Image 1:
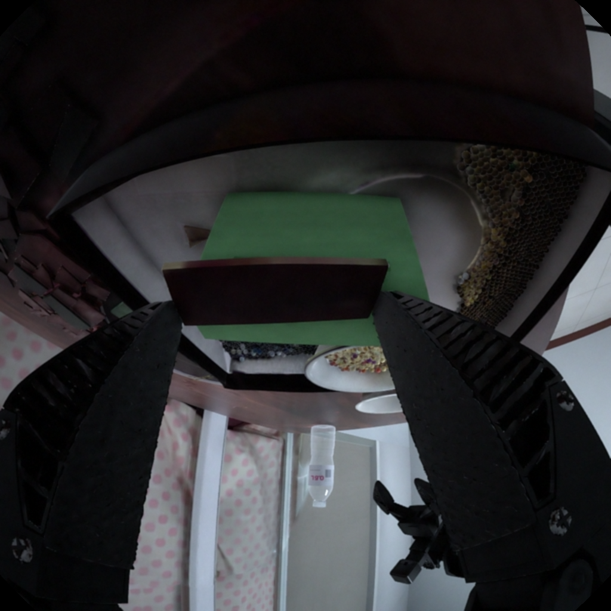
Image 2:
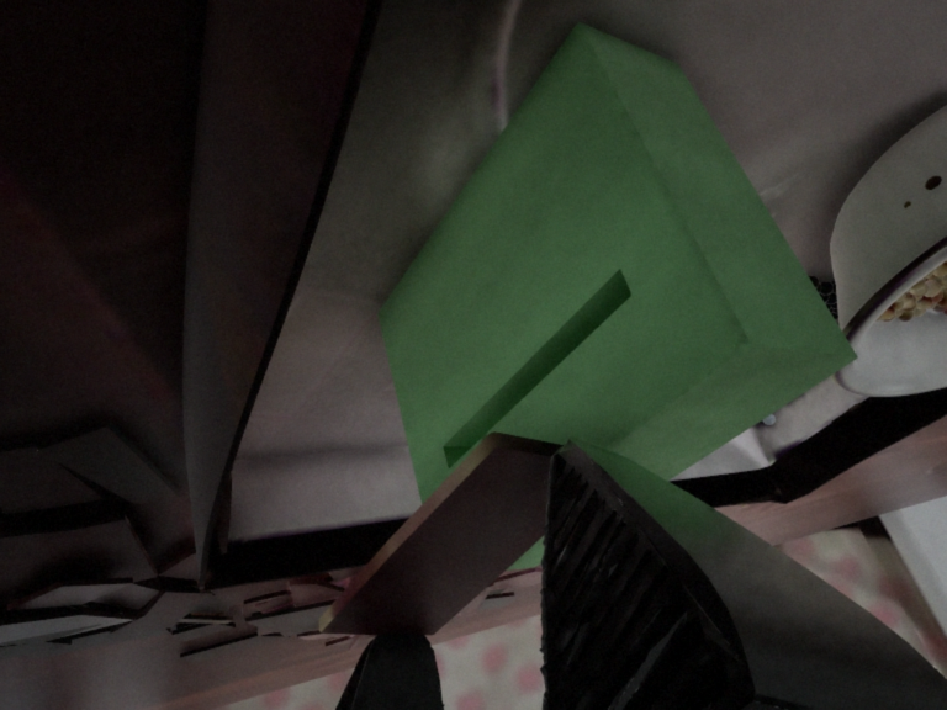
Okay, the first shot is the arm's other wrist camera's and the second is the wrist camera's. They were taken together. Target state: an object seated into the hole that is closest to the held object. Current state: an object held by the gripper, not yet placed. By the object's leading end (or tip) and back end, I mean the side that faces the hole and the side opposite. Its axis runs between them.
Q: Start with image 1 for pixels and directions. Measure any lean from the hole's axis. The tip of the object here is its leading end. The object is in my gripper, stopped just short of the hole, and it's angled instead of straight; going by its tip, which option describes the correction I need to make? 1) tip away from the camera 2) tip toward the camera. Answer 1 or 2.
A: 1

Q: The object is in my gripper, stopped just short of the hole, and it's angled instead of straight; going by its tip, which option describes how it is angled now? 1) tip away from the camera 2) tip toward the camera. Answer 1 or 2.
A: 2

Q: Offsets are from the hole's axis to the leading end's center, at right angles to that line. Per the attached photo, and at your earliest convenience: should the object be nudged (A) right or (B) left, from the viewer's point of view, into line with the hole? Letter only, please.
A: A

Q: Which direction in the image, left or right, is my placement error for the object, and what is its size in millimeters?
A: Left, 13.2 mm

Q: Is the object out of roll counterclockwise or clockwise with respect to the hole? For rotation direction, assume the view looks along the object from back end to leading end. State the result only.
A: Counterclockwise

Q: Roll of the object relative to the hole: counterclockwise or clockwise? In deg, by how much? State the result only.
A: Counterclockwise, 7 degrees

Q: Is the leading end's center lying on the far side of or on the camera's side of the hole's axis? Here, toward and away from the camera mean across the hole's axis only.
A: Camera's side

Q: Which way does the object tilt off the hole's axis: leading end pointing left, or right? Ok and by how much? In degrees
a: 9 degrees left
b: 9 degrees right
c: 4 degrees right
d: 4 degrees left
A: d

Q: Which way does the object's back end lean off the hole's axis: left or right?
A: Right

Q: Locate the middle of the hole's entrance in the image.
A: (311, 262)

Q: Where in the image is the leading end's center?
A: (275, 321)

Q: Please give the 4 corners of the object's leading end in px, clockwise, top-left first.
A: (185, 320), (365, 315), (367, 321), (184, 326)

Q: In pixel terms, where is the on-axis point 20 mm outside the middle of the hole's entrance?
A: (312, 222)

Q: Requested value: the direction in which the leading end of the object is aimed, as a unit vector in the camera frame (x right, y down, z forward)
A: [-0.06, 0.66, 0.75]

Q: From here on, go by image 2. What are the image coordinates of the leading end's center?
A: (513, 558)

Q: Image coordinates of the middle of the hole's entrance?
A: (522, 382)

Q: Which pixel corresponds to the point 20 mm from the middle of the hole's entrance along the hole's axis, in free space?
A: (431, 376)

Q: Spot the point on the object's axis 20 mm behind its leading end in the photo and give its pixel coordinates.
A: (412, 549)

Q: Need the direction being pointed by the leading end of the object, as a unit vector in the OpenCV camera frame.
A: [0.83, 0.21, 0.52]

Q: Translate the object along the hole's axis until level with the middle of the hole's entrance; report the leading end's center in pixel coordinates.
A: (540, 555)

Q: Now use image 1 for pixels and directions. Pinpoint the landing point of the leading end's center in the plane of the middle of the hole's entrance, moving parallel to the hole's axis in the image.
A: (277, 330)
